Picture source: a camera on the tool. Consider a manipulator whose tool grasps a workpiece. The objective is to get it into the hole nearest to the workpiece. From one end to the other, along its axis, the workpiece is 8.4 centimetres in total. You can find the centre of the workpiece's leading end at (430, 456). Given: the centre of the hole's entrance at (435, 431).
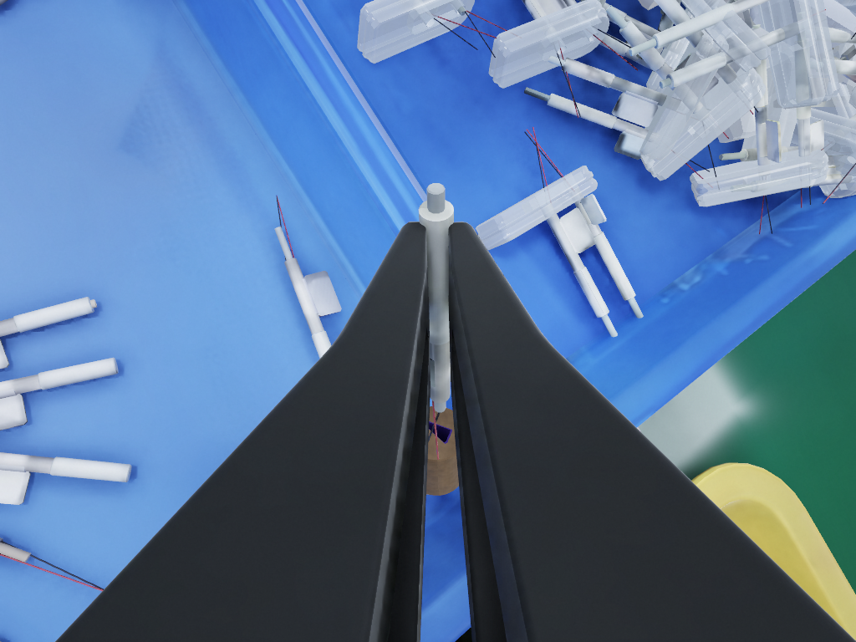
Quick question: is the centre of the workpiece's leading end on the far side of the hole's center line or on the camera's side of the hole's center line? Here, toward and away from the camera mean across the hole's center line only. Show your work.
Leading end at (430, 456), hole at (435, 431)
Gap along the axis ≈ 2.8 mm
Pushed straight in, it lands at (431, 461)
Its miss has a component of 29.4 px towards the camera
Scale that way ≈ 3.52 px/mm
Offset = 29.4 / 3.52 = 8.4 mm
Answer: Camera's side
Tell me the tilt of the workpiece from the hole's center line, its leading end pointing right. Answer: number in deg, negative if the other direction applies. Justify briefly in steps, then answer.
Leading end at (430, 456)
50 mm back along its center line: (424, 329)
If it were straight, that would be at (423, 326)
The difference has a component of 0.9 px right
At about 5.49 px/mm, that's 0.9 / 5.49 = 0.2 mm
Its rear end leans asin(0.2 / 50) = 0° that way
Answer: 0
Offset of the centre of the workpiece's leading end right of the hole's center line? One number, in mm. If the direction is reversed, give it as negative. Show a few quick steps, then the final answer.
Leading end at (430, 456), hole at (435, 431)
Gap along the axis ≈ 2.8 mm
Pushed straight in, it lands at (431, 461)
Its miss has a component of 5.8 px left
Scale that way ≈ 3.92 px/mm
Offset = 5.8 / 3.92 = 1.5 mm
Answer: -1.5
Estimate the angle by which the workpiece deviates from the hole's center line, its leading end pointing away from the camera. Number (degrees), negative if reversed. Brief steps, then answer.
If it were straight, the workpiece would be seen about 28° from end-on
It's seen about 27° from end-on
Its rear end leans 28 - 27 = 1° towards the camera, so its leading end points away from the camera
Answer: 1
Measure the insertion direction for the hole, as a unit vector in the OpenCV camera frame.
[0.03, 0.65, 0.76]
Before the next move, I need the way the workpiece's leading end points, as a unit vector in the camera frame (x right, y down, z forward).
[0.03, 0.64, 0.77]
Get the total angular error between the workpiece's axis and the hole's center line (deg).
1
